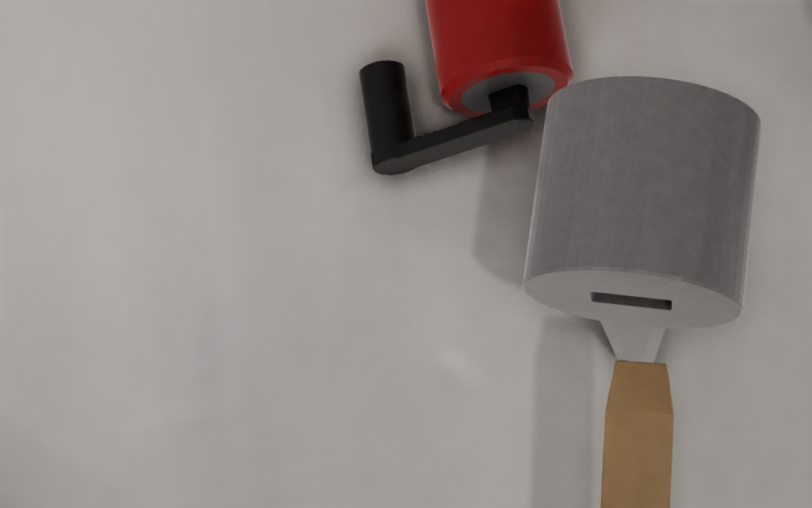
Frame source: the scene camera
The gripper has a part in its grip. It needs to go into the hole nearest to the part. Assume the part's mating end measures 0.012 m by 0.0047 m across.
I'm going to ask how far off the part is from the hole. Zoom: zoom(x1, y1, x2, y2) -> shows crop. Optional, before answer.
zoom(462, 158, 812, 508)
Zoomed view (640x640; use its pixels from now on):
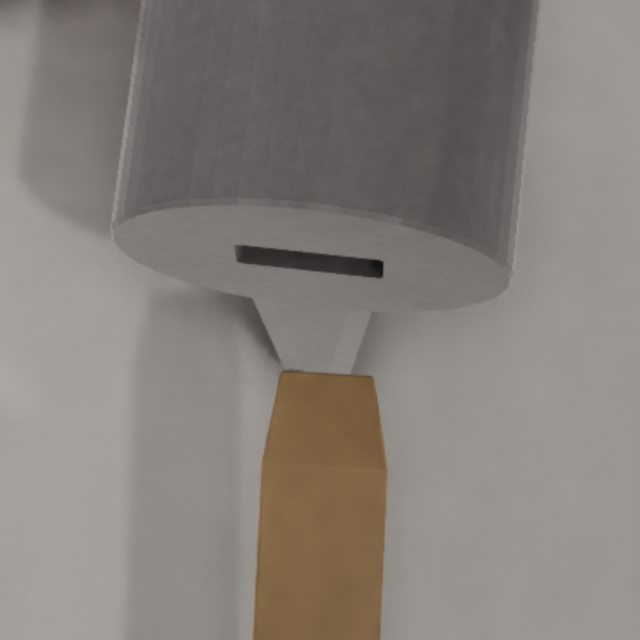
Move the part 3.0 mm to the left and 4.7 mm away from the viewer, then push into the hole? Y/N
No. Swing the part's tail end 4° to the left and 8° toward the viewer, pivoting on its leading end. Roll it 6° anticlockwise, as seen from its tail end. Then make that move, and push it straight in.
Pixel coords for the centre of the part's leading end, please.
(326, 373)
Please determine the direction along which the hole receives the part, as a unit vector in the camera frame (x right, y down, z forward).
[0.15, -0.96, 0.25]
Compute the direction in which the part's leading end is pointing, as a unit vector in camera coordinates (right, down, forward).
[0.07, -0.99, 0.13]
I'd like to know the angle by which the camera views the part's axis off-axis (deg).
86
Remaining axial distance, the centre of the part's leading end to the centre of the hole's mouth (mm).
12.1 mm
